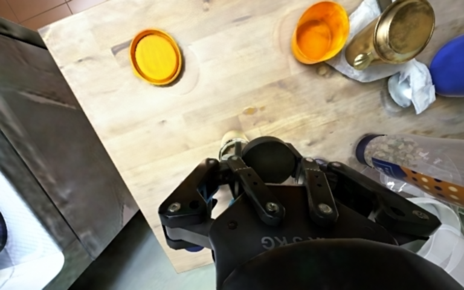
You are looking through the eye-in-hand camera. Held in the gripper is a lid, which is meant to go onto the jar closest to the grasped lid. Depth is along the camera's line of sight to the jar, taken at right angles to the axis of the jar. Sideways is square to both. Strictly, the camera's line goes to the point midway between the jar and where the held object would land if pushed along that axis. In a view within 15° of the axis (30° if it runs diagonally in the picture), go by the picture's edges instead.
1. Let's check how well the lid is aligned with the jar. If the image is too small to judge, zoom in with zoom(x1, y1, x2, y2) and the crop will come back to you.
zoom(170, 40, 330, 200)
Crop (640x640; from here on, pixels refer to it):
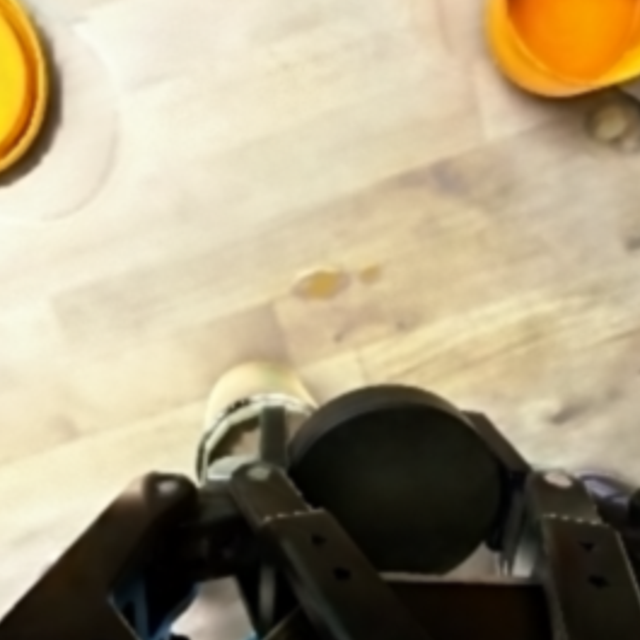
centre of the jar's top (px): [272, 478]
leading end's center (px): [381, 478]
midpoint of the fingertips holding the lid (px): [364, 436]
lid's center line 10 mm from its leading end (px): [388, 498]
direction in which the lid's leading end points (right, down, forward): [0.04, -0.38, 0.92]
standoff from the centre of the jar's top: 29 mm
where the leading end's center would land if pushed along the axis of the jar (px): [357, 445]
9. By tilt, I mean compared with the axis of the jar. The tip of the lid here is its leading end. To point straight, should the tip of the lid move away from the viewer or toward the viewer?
away
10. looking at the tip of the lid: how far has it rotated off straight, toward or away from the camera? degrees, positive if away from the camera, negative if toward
-7°
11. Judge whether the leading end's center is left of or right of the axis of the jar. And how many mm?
right, 27 mm
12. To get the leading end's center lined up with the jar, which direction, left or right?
left
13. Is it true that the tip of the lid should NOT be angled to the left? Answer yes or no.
no
